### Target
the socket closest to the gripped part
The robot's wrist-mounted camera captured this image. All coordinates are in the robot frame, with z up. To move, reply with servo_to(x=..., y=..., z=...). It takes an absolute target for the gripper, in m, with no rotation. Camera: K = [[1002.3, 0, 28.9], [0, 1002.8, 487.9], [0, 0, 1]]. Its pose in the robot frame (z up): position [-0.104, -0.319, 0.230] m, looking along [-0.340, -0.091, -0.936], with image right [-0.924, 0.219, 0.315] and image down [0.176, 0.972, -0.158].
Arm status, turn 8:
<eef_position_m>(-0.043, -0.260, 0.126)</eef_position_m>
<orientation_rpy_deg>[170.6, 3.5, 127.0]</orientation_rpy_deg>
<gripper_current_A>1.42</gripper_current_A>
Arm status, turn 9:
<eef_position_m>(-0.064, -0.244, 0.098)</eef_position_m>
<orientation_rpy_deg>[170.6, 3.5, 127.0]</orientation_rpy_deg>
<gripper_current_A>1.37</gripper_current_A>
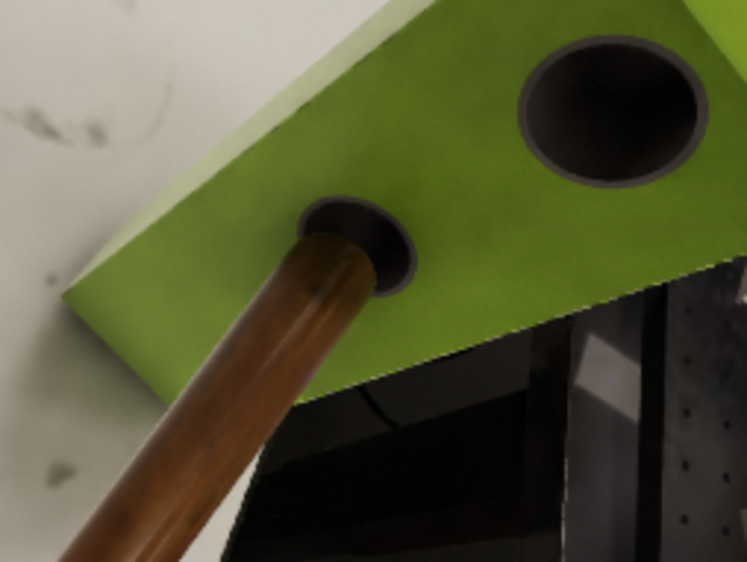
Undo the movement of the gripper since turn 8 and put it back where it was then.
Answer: servo_to(x=-0.043, y=-0.260, z=0.126)

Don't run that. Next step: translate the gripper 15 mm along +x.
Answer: servo_to(x=-0.049, y=-0.244, z=0.098)

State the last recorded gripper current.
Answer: 1.37 A
